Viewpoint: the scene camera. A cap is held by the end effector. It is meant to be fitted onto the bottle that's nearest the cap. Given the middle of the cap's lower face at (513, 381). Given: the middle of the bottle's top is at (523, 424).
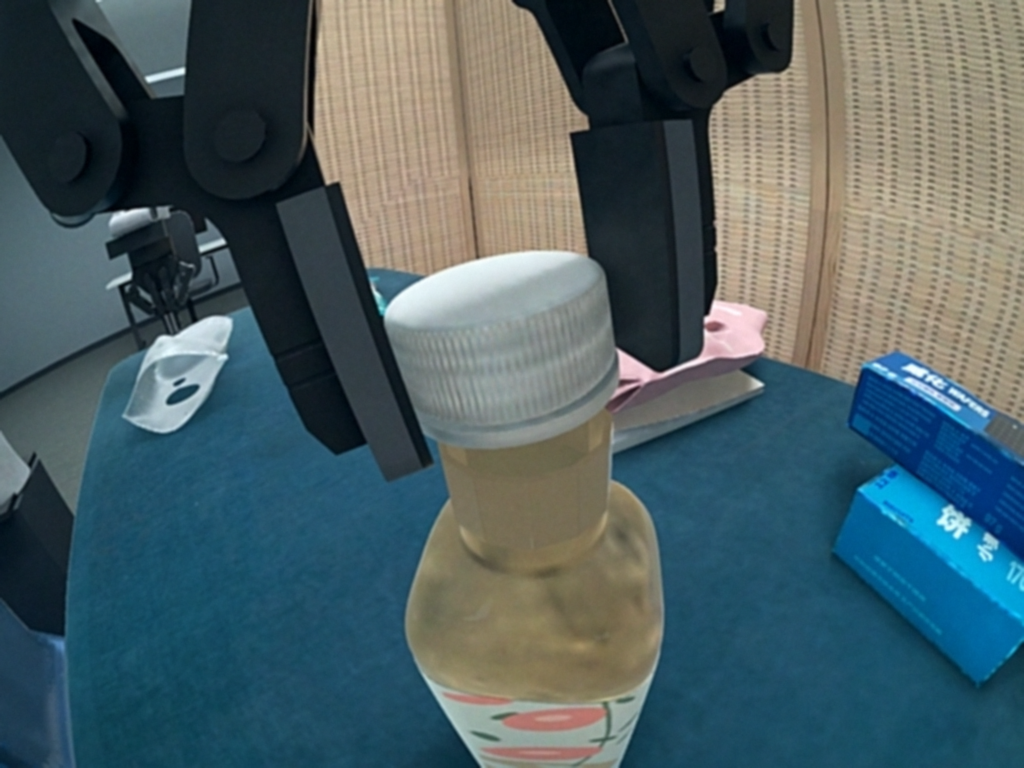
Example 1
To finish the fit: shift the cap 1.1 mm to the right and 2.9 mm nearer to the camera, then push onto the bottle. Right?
No. Swing the cap's upper end 5.6 deg to the right, pivoting on its leading end. Then make that move, and push it straight on.
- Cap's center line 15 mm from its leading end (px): (495, 302)
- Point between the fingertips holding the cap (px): (527, 358)
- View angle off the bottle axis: 56.6 deg
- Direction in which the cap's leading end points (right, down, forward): [0.19, 0.85, 0.50]
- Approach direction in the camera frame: [0.09, 0.88, 0.47]

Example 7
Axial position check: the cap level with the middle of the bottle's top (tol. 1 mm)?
No
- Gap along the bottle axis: 7.5 mm
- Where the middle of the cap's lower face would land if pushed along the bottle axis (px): (516, 416)
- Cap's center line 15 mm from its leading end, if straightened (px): (504, 300)
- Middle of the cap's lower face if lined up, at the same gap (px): (520, 388)
